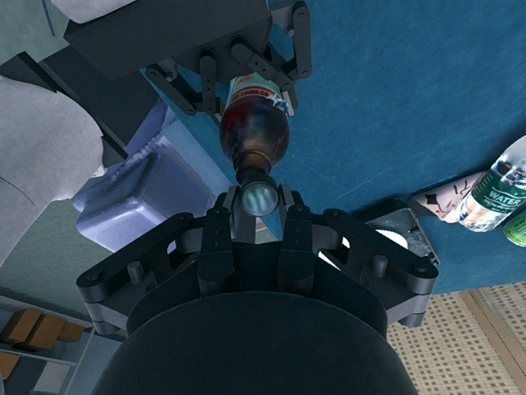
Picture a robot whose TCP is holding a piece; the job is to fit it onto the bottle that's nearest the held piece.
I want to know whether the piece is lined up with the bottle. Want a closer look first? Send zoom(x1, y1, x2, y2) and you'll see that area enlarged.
zoom(210, 140, 310, 240)
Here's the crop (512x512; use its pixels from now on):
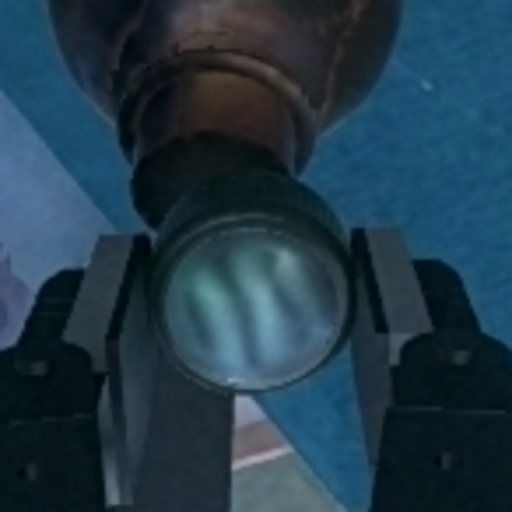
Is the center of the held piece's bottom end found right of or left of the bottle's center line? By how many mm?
Right, 6.3 mm
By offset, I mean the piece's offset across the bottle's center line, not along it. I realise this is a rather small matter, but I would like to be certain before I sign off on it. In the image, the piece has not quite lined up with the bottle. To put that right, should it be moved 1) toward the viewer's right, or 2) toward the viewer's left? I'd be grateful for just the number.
2
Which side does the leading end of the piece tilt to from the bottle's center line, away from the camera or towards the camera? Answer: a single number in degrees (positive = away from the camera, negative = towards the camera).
21
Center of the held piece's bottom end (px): (251, 260)
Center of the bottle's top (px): (212, 193)
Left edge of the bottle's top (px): (129, 189)
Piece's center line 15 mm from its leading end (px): (251, 306)
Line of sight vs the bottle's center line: 42 degrees
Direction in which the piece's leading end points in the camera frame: [-0.01, -0.43, 0.90]
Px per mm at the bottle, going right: 6.5
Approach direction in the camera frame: [0.01, -0.73, 0.69]
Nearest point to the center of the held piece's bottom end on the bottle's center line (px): (208, 258)
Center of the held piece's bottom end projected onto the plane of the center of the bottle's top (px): (254, 196)
